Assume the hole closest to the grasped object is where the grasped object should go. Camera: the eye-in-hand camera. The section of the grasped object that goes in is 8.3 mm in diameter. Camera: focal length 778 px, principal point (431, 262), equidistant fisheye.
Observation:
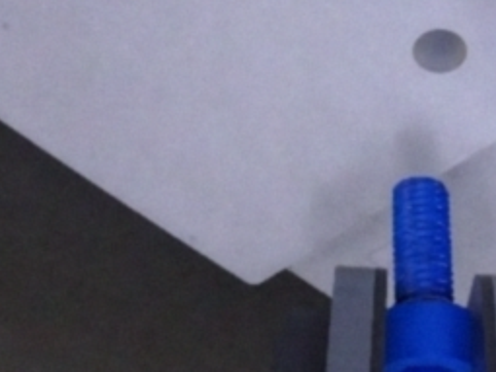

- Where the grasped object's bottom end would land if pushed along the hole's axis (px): (422, 79)
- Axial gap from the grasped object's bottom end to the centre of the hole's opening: 27 mm
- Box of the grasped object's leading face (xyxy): [392, 176, 448, 205]
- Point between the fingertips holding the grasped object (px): (427, 350)
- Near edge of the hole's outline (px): (440, 30)
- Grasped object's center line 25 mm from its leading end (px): (426, 350)

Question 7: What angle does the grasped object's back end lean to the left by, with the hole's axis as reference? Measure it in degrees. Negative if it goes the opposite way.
-3

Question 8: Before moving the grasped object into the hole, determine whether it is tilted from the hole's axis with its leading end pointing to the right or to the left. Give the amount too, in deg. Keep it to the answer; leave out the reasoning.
Left, 3 deg

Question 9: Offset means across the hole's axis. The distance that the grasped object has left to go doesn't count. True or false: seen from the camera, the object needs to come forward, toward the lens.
True

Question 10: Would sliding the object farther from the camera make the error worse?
Yes

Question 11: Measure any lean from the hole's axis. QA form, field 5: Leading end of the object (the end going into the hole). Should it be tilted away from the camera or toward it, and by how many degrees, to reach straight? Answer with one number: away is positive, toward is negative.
13°

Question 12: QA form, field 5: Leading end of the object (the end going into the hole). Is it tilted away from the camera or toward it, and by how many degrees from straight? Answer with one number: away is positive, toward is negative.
-13°
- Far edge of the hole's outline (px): (439, 73)
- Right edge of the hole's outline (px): (466, 52)
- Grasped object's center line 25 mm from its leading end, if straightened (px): (418, 331)
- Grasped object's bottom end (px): (420, 191)
